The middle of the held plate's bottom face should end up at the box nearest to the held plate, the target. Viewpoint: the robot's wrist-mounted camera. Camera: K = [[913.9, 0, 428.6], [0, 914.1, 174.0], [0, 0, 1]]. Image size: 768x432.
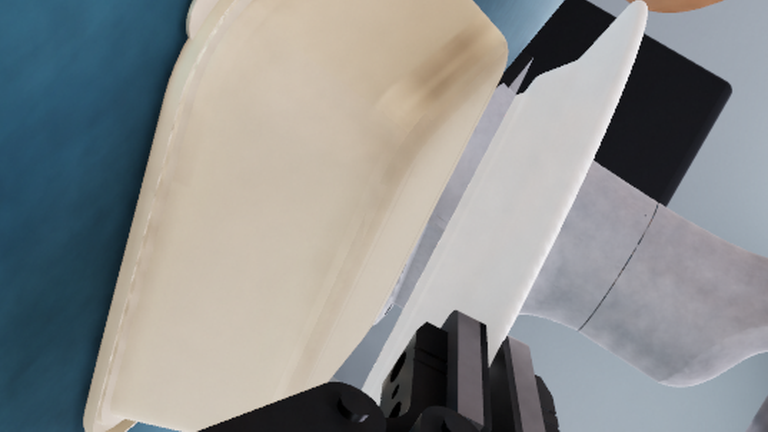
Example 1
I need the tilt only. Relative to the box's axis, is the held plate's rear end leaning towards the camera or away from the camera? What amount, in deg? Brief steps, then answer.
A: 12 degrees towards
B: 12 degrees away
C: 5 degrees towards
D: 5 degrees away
If it were straight, the held plate would be seen about 85° from end-on
It's seen about 90° from end-on
Its rear end leans 90 - 85 = 5° away from the camera, so its leading end points towards the camera
So: D

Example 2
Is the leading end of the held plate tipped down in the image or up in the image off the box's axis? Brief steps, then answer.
Leading end at (421, 275)
20 mm back along its center line: (478, 305)
If it were straight, that would be at (475, 310)
The difference has a component of 5.7 px up in the image
At about 3.25 px/mm, that's 5.7 / 3.25 = 1.8 mm
Its rear end leans asin(1.8 / 20) = 5° that way, so its leading end points down in the image
So: down
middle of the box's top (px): (390, 256)
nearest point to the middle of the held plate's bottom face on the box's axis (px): (420, 276)
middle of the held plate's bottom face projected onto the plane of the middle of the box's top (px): (391, 256)
